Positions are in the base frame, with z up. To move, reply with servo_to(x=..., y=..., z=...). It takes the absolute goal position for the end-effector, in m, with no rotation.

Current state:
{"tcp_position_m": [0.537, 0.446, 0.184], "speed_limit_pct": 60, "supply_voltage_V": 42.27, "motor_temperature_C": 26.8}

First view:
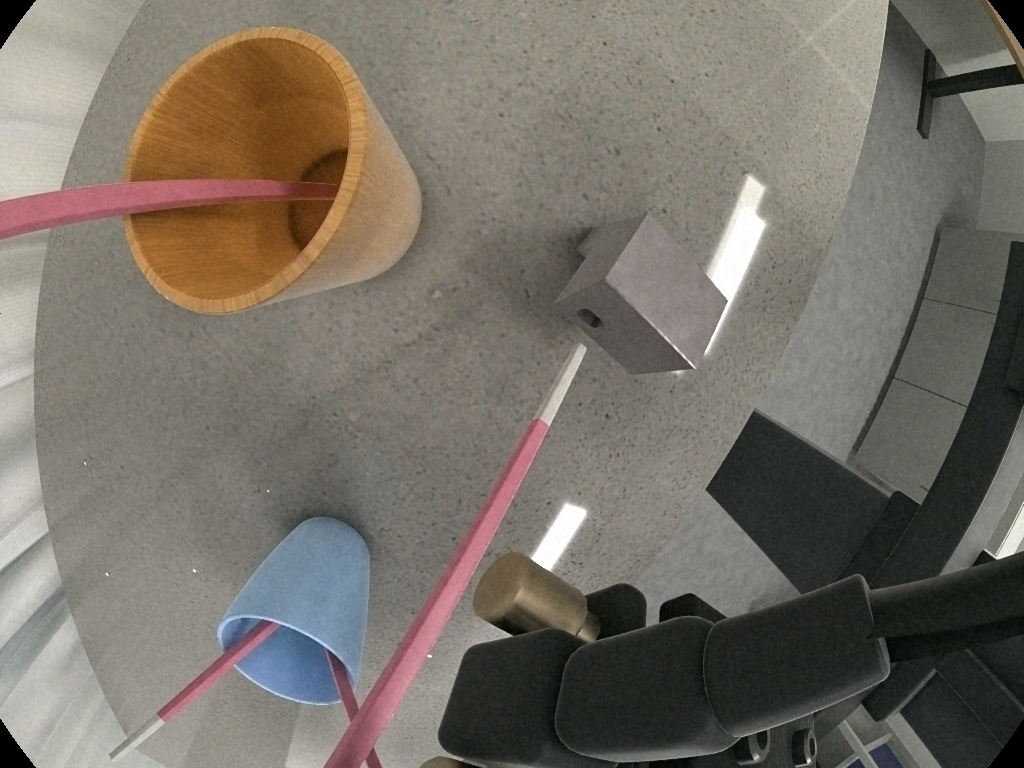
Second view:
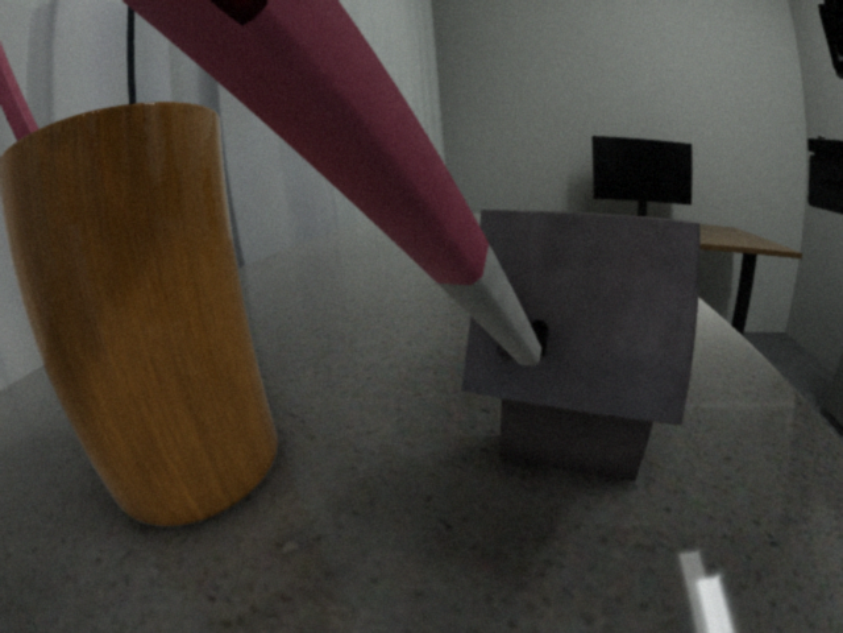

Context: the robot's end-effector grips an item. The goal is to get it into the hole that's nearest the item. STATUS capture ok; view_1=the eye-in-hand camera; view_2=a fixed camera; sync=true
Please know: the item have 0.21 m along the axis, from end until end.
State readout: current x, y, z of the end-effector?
[0.537, 0.446, 0.184]
